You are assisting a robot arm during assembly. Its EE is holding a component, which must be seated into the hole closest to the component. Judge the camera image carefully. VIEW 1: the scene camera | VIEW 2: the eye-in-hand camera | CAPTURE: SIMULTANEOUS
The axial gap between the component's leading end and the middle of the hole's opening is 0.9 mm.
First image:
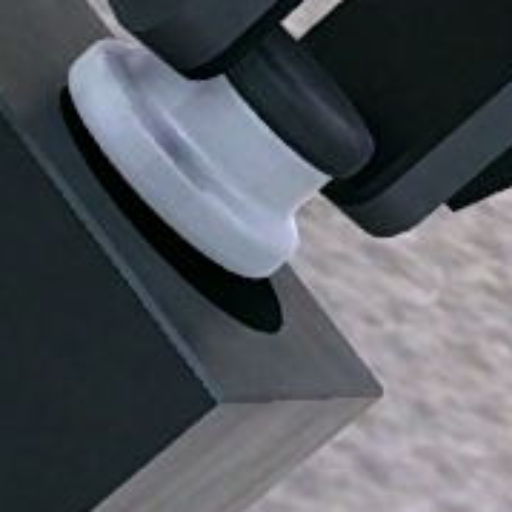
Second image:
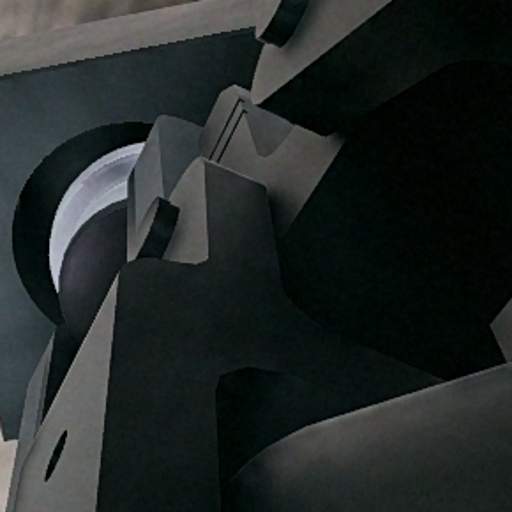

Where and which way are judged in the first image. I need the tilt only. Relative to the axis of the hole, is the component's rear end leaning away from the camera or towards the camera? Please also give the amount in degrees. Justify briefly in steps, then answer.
If it were straight, the component would be seen about 76° from end-on
It's seen about 76° from end-on
Its rear end leans 76 - 76 = 0°
Answer: 0 degrees
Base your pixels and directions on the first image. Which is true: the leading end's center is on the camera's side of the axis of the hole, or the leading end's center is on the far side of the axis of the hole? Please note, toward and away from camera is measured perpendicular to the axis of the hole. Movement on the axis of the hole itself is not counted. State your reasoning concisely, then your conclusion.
The first image: leading end at (166, 176), hole at (174, 208)
The second image: leading end at (161, 244), hole at (134, 240)
Let g be the gap along the axis, d the offset away from the first image's camera, and s the offset downward in the first image
s ≈ -2.4 mm
In the first image it looks 1.2 mm out along the axis: 0.97 g + 0.24 d = 1.2
In the second image it looks 0.2 mm out along the axis: 0.34 g + 0.78 d + 0.52 s = 0.2
Solving: g = 0.9 mm, d = 1.5 mm
Answer: far side
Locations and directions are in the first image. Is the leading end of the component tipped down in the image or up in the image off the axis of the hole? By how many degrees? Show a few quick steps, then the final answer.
Leading end at (166, 176)
10 mm back along its center line: (256, 93)
If it were straight, that would be at (258, 96)
The difference has a component of 3.0 px up in the image
At about 12.64 px/mm, that's 3.0 / 12.64 = 0.2 mm
Its rear end leans asin(0.2 / 10) = 1° that way, so its leading end points down in the image
Answer: 1 degree down
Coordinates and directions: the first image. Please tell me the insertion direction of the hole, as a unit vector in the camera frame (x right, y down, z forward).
[-0.76, 0.63, 0.14]
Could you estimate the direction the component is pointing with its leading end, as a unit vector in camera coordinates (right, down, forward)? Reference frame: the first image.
[-0.75, 0.65, 0.14]
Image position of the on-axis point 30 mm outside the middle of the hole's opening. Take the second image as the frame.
(126, 360)
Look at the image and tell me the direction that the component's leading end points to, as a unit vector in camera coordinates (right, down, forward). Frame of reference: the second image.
[-0.04, -0.31, 0.95]
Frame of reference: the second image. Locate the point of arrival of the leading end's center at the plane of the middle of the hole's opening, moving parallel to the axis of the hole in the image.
(161, 241)
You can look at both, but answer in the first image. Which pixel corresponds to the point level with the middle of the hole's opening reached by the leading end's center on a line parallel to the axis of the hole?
(158, 183)
